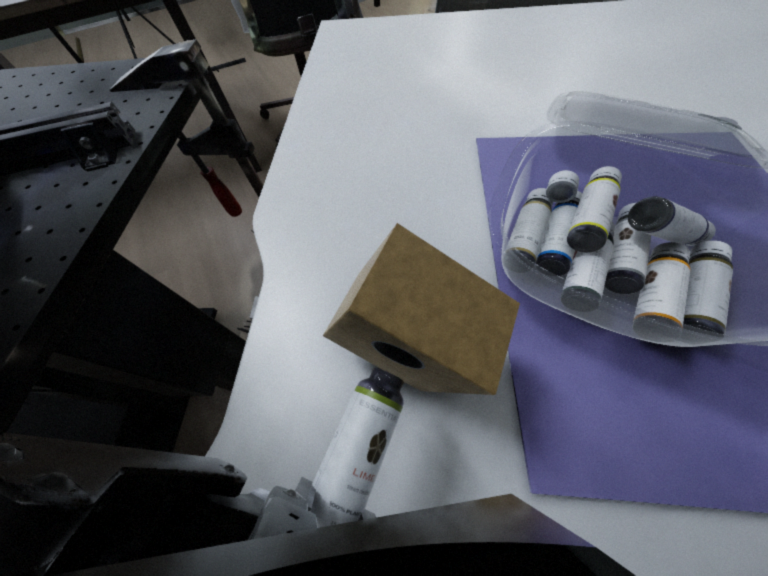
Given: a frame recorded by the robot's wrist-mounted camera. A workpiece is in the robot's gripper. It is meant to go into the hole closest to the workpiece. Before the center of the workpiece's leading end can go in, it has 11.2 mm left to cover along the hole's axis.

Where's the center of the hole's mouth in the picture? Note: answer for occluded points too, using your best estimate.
[397, 355]

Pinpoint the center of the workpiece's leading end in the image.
[388, 375]

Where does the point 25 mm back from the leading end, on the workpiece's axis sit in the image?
[366, 428]

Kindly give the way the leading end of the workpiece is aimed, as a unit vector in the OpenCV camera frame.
[0.40, -0.82, 0.41]

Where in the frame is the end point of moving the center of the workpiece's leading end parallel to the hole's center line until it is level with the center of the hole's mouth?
[397, 354]

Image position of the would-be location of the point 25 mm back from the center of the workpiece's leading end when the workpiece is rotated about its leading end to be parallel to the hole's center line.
[365, 427]

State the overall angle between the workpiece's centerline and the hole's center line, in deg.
2
